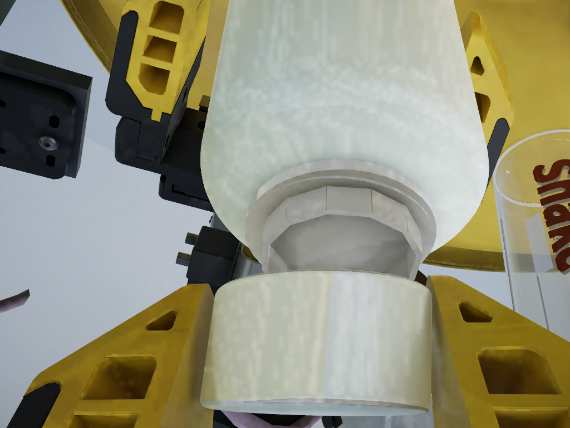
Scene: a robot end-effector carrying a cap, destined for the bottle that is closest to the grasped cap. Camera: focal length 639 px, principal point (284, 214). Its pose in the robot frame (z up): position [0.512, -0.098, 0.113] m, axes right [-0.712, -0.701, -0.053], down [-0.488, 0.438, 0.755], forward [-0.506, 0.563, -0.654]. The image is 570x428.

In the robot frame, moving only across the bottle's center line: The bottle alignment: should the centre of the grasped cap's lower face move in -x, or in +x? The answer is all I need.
-x
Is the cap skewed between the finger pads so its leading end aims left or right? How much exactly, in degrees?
right, 1 degree
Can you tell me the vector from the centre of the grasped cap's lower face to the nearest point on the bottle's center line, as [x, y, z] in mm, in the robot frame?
[-6.9, 0.9, 0.0]
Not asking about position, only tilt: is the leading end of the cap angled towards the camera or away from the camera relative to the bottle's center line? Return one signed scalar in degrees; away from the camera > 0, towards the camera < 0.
-21
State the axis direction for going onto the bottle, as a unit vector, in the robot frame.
[0.00, 0.00, -1.00]
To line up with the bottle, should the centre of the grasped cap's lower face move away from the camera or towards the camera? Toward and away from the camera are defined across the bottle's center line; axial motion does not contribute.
away
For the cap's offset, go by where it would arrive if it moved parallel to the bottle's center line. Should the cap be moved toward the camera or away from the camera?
away from the camera
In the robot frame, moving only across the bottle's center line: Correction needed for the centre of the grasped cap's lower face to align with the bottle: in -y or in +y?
+y
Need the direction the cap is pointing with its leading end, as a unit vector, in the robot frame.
[0.27, -0.25, -0.93]
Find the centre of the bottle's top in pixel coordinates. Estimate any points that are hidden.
(341, 262)
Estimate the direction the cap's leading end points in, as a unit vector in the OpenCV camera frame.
[0.03, -0.94, 0.34]
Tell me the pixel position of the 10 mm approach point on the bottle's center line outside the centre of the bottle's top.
(341, 300)
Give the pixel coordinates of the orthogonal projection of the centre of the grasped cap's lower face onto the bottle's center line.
(341, 307)
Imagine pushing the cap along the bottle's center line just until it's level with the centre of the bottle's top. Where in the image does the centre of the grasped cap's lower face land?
(323, 246)
